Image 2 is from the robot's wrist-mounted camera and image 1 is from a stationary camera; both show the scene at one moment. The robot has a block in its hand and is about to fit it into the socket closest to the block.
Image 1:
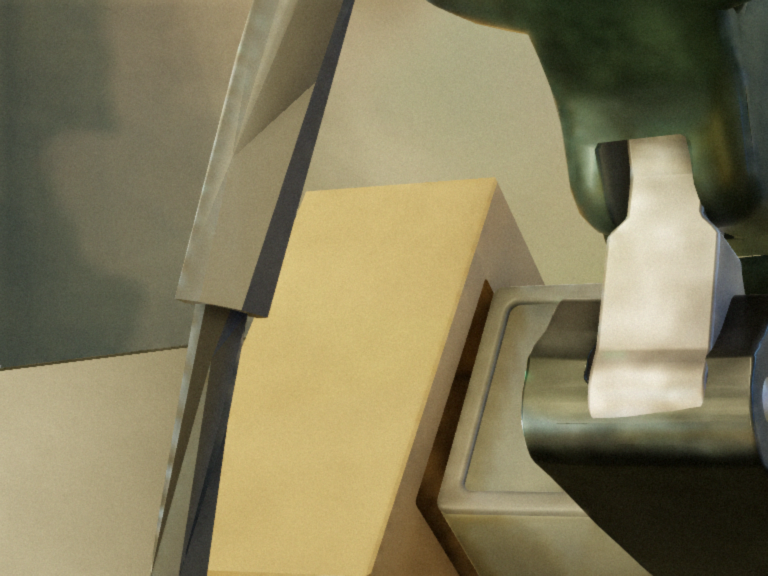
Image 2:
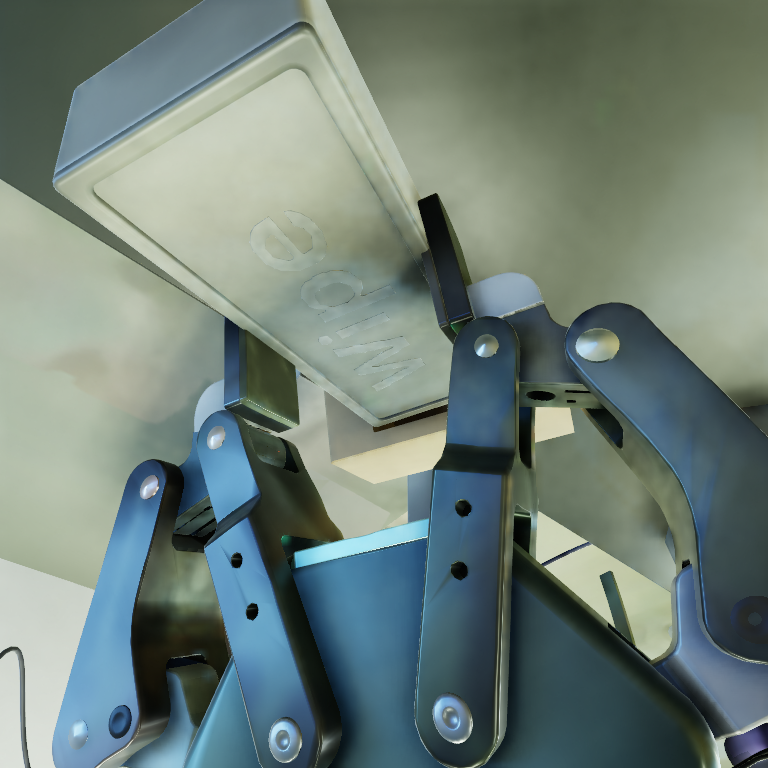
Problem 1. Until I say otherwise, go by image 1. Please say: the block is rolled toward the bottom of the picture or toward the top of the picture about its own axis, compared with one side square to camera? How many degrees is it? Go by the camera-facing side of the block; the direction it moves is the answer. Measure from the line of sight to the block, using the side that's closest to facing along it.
35° up
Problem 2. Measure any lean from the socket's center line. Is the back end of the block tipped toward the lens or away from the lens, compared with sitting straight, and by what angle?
Away from the lens, 2°
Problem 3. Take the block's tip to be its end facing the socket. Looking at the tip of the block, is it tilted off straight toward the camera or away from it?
Toward
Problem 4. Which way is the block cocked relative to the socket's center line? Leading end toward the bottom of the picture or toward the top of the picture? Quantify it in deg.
0°
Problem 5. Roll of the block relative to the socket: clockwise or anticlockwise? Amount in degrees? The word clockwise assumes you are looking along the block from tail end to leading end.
2° anticlockwise
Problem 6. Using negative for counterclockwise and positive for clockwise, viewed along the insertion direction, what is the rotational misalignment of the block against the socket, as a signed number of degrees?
-2°
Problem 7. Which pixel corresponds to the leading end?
(488, 435)
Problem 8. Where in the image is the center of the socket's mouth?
(478, 433)
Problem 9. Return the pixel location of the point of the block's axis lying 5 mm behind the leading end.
(514, 435)
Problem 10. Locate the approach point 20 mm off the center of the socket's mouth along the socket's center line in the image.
(582, 433)
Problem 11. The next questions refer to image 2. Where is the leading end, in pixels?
(428, 376)
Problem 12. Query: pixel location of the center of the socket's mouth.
(429, 379)
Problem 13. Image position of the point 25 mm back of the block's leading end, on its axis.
(403, 346)
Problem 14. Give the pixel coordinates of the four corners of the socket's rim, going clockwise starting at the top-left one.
(364, 366), (486, 325), (506, 394), (373, 432)
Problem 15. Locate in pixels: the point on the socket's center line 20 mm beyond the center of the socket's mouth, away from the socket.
(411, 357)
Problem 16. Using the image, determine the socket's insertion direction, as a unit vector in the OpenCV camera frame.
[0.38, 0.37, 0.85]
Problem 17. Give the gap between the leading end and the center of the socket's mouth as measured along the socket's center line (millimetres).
1.8
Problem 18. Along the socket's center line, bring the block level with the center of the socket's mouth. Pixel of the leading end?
(429, 378)
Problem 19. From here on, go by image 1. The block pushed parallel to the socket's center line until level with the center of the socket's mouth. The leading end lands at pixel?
(479, 435)
